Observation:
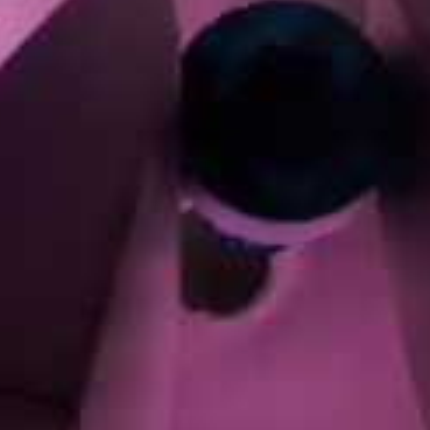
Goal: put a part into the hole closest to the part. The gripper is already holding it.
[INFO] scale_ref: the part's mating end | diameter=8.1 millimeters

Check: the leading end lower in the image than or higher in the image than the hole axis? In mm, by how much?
4 mm higher
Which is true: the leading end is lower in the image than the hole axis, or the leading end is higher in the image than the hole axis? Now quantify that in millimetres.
4 mm higher
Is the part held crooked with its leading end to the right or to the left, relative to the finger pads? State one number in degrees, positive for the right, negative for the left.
1
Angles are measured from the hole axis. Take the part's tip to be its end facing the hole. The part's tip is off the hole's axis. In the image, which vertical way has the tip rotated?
Down
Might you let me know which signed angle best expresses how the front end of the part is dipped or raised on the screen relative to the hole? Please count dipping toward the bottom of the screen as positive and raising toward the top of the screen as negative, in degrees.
+7°
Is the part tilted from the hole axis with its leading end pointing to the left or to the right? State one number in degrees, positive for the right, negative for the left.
-1
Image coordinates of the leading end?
(255, 196)
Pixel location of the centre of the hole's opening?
(218, 254)
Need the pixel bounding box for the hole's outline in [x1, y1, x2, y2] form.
[158, 194, 278, 315]
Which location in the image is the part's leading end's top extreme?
(253, 138)
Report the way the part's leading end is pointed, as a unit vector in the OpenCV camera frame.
[0.05, 0.34, 0.94]
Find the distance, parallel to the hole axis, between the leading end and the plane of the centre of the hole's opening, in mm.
Unclear from nearly end-on: roughly 0 to 12 mm. A look from the side would settle it.
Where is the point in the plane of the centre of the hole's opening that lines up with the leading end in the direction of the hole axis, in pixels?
(251, 202)
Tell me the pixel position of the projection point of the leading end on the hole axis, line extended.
(220, 253)
